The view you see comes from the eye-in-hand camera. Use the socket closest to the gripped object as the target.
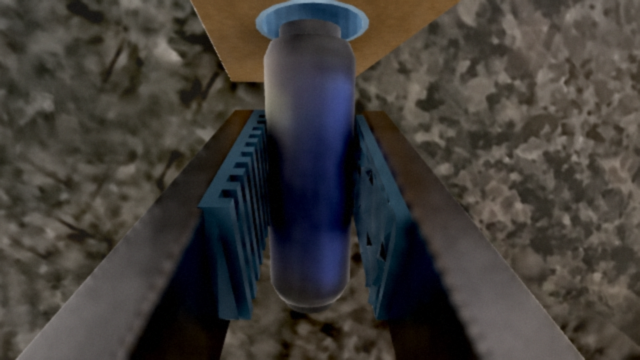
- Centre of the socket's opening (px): (312, 27)
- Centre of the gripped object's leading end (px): (310, 30)
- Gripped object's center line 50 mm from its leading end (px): (310, 236)
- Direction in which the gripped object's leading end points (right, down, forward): [0.01, -0.98, -0.20]
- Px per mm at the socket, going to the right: 4.4

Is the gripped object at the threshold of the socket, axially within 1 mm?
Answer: Yes
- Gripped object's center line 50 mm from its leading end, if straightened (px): (313, 241)
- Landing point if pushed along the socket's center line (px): (310, 27)

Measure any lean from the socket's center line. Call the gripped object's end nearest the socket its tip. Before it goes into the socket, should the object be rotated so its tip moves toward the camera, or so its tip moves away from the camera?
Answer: It should be rotated so its tip moves away from the camera.

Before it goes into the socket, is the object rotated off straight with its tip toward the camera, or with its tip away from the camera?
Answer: It's rotated with its tip toward the camera.

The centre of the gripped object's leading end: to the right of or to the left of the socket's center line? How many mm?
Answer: Left, 0.6 mm

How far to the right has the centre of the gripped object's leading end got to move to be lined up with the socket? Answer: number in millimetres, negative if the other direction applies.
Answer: 0.6

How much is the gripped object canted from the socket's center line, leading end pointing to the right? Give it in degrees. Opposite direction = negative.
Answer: 1
